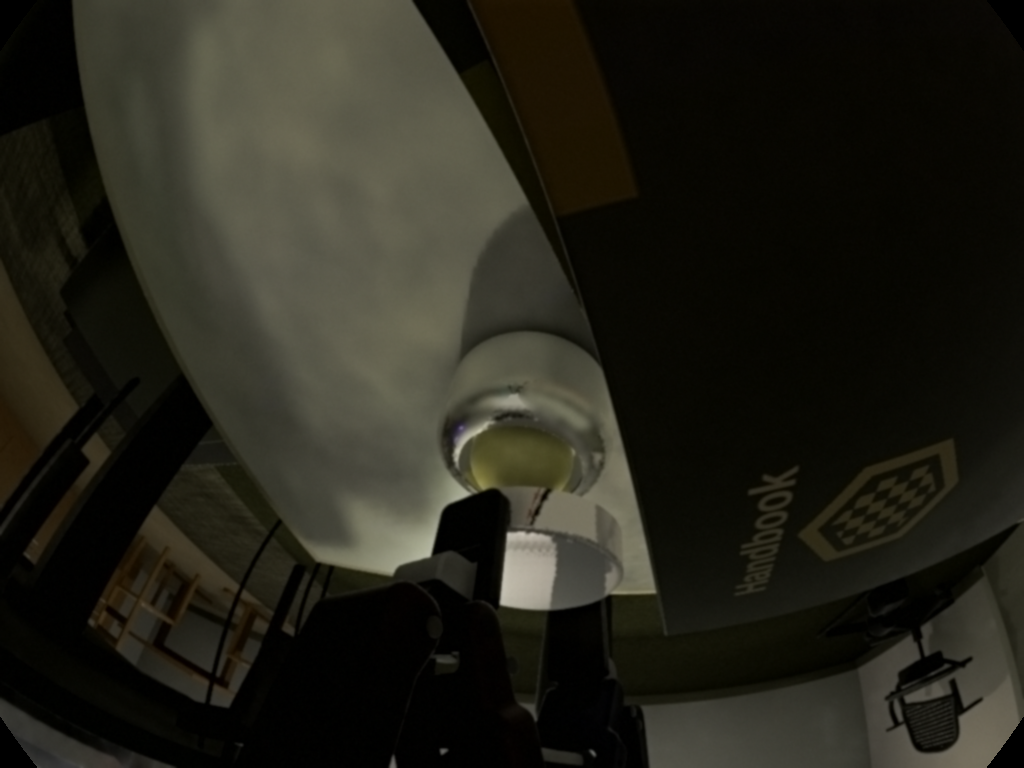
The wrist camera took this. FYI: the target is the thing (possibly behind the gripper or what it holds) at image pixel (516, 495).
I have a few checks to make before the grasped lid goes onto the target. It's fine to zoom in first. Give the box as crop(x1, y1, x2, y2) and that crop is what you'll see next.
crop(380, 410, 640, 670)
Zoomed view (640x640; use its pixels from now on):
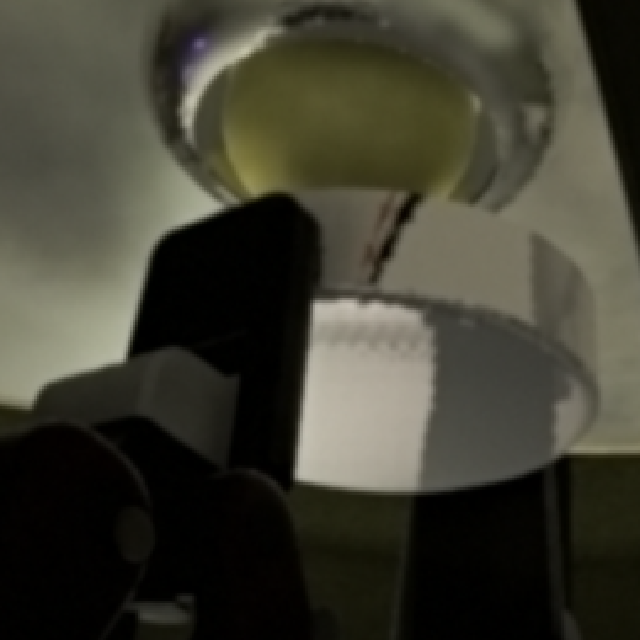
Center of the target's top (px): [335, 209]
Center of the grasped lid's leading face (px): [373, 320]
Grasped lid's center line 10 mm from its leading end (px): [367, 381]
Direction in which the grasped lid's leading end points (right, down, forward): [0.12, -0.62, 0.78]
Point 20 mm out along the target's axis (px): [319, 319]
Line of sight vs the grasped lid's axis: 59.9 degrees
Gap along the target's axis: 19 mm
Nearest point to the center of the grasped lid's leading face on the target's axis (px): [320, 314]
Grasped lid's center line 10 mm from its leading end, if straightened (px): [366, 381]
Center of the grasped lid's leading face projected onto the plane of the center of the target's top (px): [385, 215]
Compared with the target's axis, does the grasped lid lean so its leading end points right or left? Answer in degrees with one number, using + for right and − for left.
-0.4
